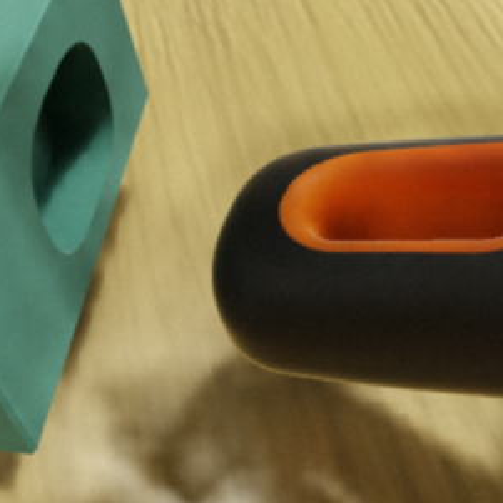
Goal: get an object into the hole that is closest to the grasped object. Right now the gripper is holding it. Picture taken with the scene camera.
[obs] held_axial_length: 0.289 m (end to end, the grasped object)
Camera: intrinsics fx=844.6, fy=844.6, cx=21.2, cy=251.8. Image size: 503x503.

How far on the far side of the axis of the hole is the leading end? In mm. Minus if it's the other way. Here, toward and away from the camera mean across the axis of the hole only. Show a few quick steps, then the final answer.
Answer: Leading end at x=232, y=248, hole at x=76, y=144
Gap along the axis ≈ 23.7 mm
Pushed straight in, it lands at x=95, y=251
Its miss has a component of 15.0 px away from the camera
Scale that way ≈ 2.21 px/mm
Offset = 15.0 / 2.21 = 6.8 mm
So: +6.8
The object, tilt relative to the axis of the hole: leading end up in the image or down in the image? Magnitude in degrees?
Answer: 5° up
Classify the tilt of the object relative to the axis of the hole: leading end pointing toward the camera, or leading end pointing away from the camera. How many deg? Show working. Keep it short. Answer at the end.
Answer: If it were straight, the object would be seen about 78° from end-on
It's seen about 68° from end-on
Its rear end leans 78 - 68 = 10° toward the camera, so its leading end points away from the camera
So: 10° away
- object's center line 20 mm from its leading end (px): x=360, y=258
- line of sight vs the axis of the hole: 68°
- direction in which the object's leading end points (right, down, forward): [-0.80, -0.08, 0.59]
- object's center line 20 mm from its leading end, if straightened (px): x=365, y=246
